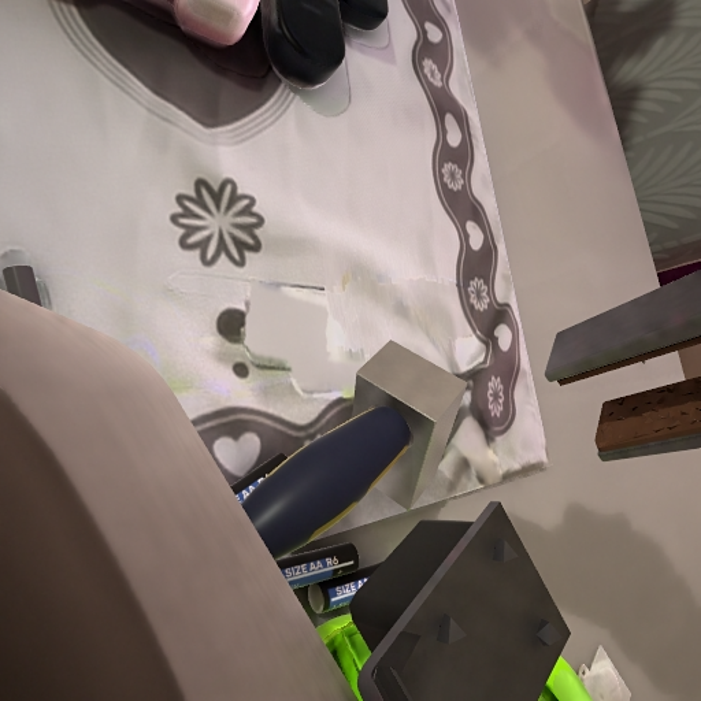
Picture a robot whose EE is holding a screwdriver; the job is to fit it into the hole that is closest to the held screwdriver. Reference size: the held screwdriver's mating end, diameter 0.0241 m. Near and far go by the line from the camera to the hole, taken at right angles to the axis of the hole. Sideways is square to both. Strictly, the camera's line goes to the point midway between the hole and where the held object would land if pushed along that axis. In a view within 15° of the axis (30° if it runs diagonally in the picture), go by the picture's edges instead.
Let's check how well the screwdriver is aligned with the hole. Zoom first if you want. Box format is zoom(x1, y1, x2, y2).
zoom(180, 360, 450, 630)
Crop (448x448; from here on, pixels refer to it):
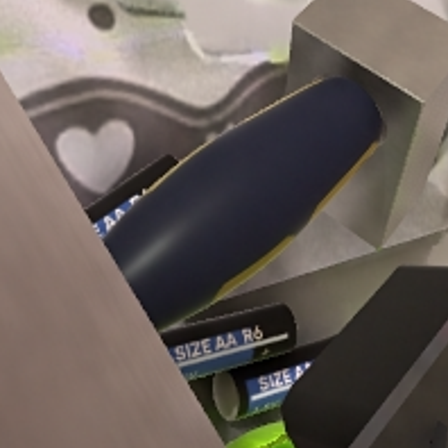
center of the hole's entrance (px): (347,111)
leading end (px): (356,107)
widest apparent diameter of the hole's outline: 94 px
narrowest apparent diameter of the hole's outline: 49 px
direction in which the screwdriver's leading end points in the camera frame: [0.70, -0.43, 0.57]
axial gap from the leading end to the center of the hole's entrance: 3 mm
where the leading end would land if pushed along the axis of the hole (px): (363,99)
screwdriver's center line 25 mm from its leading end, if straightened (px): (298,173)
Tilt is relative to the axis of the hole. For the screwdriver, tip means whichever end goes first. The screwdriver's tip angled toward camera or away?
away
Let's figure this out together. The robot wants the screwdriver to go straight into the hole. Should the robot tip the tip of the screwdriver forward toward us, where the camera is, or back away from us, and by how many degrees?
Forward toward us, 1.5 degrees.
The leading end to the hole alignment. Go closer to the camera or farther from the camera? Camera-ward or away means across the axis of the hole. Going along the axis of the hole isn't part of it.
farther
